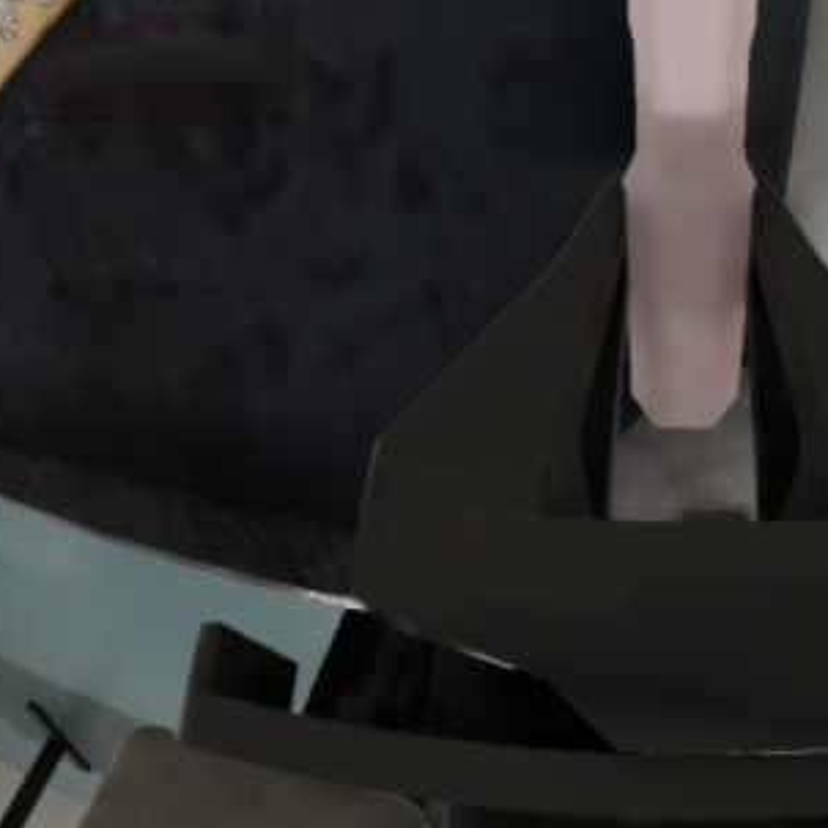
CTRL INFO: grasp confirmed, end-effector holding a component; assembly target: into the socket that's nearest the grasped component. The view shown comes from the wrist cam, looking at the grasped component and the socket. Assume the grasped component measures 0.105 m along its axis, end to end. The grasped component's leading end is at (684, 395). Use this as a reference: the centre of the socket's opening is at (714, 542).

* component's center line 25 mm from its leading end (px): (686, 308)
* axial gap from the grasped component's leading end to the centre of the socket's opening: 43 mm
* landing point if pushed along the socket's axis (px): (689, 538)
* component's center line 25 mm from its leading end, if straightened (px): (680, 291)
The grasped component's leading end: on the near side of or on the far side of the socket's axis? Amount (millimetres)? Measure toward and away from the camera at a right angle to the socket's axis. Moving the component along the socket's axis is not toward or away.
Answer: far side, 2 mm
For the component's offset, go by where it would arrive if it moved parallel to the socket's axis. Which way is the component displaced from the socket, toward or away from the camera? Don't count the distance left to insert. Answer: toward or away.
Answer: away
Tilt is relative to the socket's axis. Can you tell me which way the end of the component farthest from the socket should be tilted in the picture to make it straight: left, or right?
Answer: Left
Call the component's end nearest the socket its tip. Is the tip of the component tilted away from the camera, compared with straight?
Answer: Yes
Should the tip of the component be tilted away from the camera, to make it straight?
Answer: No
